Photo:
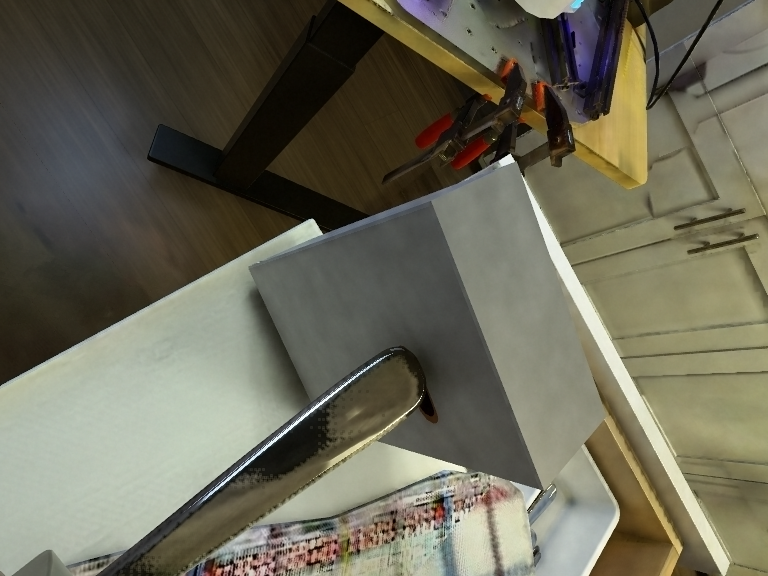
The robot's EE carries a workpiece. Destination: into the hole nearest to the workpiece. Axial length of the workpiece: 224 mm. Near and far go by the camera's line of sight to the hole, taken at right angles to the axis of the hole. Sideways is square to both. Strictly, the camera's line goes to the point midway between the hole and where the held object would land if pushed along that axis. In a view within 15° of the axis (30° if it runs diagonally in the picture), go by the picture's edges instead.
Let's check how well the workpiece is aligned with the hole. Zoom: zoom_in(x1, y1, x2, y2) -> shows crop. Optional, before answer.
zoom_in(150, 236, 490, 576)
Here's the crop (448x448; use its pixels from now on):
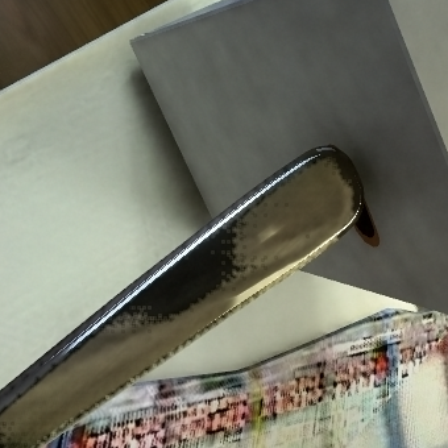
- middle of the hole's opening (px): [351, 196]
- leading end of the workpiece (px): [355, 171]
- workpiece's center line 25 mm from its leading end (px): [261, 240]
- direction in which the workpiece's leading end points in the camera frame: [0.75, -0.45, 0.49]
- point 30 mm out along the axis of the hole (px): [245, 276]
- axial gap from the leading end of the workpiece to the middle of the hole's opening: 1.1 mm
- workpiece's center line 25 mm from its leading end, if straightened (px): [264, 237]
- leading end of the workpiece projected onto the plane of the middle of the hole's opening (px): [359, 168]
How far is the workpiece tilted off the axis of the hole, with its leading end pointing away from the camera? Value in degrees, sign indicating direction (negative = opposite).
-4.6
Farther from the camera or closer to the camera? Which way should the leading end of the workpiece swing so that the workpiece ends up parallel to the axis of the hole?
farther
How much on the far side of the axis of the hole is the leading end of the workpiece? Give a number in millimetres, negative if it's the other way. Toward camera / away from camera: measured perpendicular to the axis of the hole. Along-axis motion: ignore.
-9.2
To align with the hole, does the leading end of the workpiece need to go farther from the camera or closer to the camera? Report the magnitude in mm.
9.2 mm farther
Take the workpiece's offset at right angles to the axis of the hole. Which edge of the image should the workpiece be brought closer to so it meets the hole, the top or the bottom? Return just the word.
bottom
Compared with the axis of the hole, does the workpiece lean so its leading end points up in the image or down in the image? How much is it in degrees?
0.1° up
